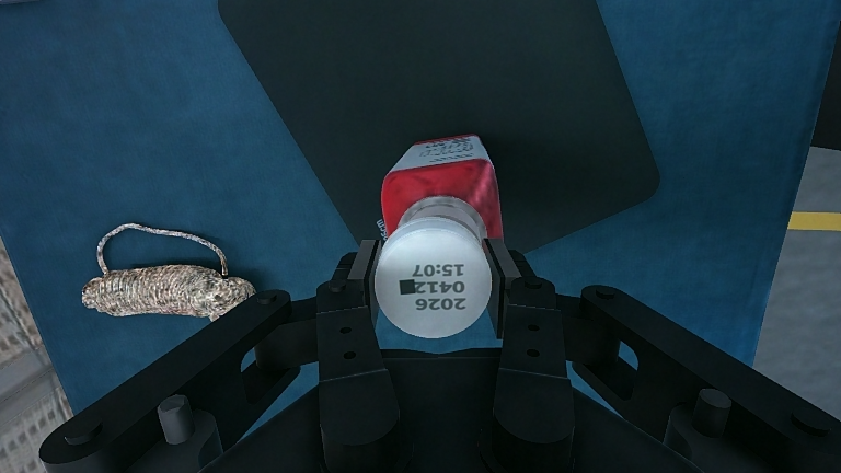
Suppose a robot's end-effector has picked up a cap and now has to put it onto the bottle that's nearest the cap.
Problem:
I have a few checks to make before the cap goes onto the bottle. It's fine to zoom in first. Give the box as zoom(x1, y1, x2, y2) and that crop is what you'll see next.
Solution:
zoom(330, 170, 520, 360)
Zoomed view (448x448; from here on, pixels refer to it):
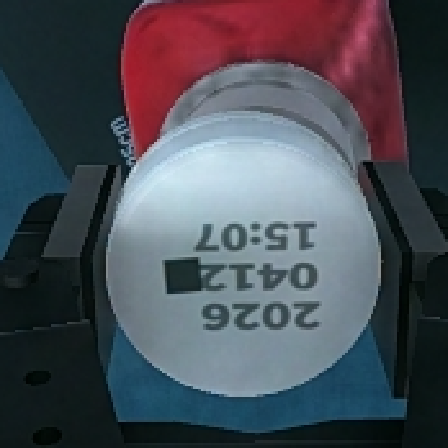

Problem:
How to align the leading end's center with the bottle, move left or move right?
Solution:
Right

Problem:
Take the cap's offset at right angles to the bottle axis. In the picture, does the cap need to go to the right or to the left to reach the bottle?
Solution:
It needs to go to the right.

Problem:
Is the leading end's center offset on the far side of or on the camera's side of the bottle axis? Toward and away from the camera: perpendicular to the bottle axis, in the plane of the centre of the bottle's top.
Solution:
Far side

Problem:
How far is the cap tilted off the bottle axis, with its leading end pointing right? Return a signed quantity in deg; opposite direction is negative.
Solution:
-4.5

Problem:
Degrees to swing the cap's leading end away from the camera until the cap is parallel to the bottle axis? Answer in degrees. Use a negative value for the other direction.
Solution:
-5.2

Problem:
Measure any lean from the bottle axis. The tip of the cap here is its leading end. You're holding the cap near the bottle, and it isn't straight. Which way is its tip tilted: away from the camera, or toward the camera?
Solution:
away

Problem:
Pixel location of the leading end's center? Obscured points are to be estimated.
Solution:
(240, 234)

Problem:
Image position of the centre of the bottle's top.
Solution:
(258, 201)

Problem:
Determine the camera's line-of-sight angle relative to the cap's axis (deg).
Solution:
19.4°

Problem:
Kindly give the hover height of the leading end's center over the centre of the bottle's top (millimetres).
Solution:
12 mm

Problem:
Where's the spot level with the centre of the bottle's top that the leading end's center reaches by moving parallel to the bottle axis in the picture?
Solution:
(245, 205)

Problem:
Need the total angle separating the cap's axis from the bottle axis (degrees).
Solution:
6.9°
